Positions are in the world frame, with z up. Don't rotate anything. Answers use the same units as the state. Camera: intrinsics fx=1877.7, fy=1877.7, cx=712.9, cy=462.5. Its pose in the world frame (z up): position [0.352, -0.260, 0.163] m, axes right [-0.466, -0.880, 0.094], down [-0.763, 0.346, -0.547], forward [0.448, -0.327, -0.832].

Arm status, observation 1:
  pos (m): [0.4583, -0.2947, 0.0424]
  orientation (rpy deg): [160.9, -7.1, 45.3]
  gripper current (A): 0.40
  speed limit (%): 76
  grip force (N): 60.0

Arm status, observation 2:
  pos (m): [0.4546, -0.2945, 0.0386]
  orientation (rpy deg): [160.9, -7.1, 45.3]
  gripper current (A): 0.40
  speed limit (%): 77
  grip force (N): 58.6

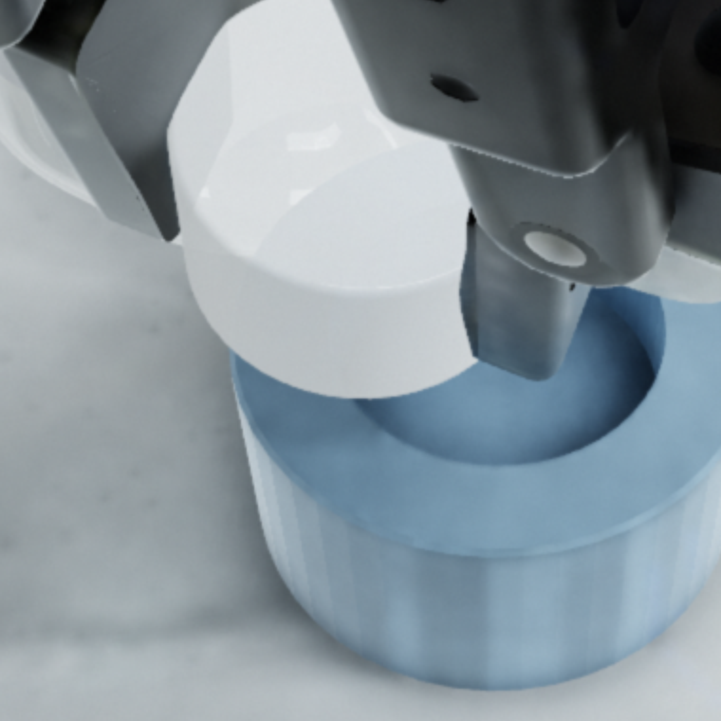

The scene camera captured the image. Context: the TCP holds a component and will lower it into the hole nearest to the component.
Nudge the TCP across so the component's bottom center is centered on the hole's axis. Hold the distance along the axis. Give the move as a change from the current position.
[-0.0062, -0.0102, 0.0000]
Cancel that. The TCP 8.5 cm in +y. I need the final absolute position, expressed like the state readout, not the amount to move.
[0.4546, -0.2095, 0.0386]
